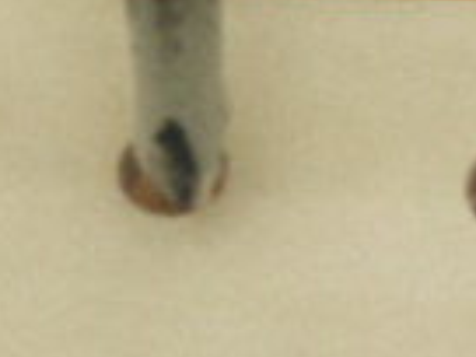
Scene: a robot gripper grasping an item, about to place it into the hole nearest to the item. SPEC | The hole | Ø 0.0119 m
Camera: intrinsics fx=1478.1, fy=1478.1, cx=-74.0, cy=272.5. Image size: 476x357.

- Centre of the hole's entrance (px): (172, 169)
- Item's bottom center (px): (185, 196)
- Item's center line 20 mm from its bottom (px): (179, 96)
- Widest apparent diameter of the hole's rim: 102 px
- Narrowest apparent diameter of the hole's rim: 84 px
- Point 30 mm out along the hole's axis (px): (162, 14)
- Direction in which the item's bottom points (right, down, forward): [0.18, 0.49, 0.85]
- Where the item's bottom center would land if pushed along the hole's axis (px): (185, 200)
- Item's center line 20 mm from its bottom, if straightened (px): (180, 98)
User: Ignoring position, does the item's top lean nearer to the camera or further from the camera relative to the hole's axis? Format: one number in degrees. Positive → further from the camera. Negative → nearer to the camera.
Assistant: 1
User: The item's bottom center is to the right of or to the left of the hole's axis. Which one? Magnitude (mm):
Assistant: 1.4 mm right
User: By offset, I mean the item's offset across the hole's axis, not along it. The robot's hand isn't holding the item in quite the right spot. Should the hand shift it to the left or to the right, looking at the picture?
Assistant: It should shift it to the left.
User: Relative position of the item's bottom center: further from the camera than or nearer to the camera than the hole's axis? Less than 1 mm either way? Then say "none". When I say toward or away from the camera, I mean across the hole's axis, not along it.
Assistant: Nearer
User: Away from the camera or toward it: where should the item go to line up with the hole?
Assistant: Away from it
